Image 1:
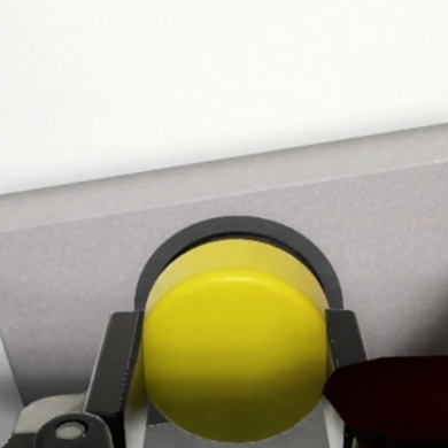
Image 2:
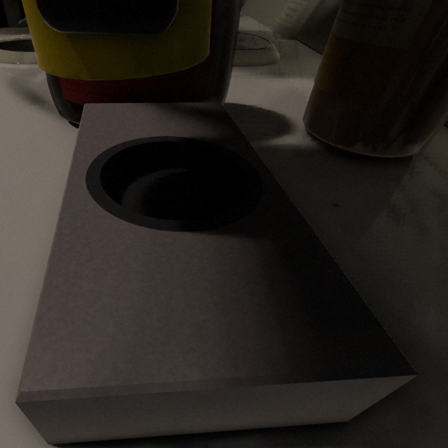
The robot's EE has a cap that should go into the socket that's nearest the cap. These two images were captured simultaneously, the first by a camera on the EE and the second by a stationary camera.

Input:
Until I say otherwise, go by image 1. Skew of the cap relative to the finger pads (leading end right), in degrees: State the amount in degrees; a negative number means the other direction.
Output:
3
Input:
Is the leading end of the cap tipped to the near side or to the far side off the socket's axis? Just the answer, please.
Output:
Far side
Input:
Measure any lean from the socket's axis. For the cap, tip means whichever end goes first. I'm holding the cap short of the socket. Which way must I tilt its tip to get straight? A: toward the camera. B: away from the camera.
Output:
A
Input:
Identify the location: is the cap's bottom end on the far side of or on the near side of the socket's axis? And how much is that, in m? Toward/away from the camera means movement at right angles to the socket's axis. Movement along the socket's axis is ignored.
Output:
0.014 m to the near side
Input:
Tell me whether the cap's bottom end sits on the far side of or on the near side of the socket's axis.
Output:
Near side
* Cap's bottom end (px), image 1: (237, 324)
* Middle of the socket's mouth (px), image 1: (239, 310)
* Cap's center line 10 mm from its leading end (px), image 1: (235, 347)
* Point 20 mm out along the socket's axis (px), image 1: (235, 354)
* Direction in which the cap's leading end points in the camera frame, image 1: [-0.01, -0.34, 0.94]
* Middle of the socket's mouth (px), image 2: (173, 173)
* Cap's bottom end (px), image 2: (123, 55)
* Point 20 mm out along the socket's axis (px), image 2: (179, 105)
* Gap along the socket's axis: 0.030 m
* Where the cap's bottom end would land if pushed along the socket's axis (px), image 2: (127, 168)
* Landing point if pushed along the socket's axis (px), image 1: (242, 260)
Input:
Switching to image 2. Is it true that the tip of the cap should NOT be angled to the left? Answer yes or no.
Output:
no
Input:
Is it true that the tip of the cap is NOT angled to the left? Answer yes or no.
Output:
yes
